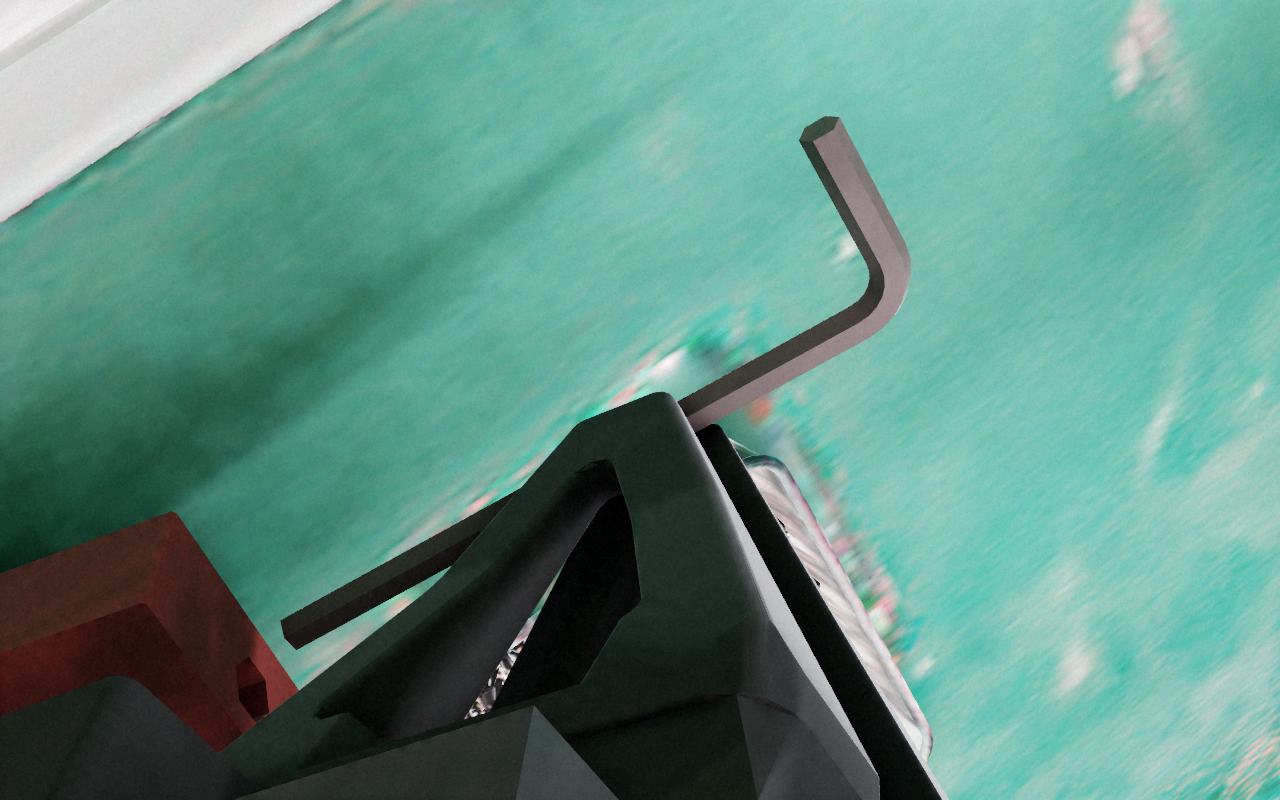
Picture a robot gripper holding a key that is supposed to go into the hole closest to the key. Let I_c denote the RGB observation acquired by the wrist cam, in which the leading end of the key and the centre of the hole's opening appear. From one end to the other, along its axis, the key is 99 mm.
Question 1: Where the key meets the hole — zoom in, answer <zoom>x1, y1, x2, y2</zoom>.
<zoom>120, 440, 480, 800</zoom>
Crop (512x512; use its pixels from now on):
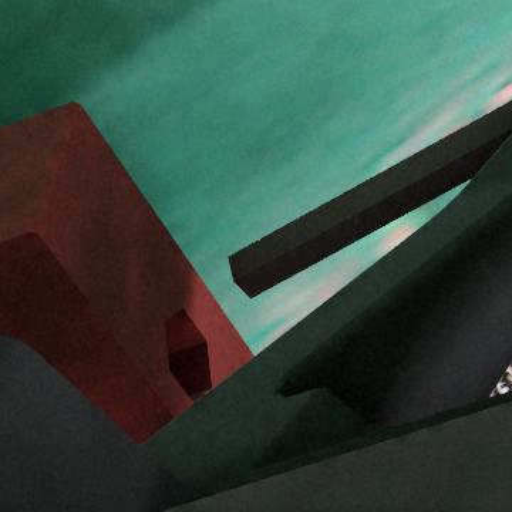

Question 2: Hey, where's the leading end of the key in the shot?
(244, 274)

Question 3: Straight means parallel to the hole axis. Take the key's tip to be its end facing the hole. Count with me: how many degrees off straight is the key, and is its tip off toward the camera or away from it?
5.6 degrees, away from the camera.

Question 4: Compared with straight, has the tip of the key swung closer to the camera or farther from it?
farther

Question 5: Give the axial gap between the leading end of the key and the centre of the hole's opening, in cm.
0.70

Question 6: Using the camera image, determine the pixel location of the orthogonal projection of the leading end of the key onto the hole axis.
(254, 332)

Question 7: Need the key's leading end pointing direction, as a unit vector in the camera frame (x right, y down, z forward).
[-0.86, 0.48, 0.18]

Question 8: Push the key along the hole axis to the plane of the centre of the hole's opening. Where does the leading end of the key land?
(180, 297)

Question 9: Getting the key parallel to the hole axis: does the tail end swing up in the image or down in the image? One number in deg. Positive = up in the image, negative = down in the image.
-8.7

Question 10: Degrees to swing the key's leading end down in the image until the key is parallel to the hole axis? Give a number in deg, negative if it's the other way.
-8.7

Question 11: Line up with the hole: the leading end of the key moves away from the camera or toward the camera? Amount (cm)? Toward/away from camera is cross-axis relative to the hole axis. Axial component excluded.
0.21 cm toward
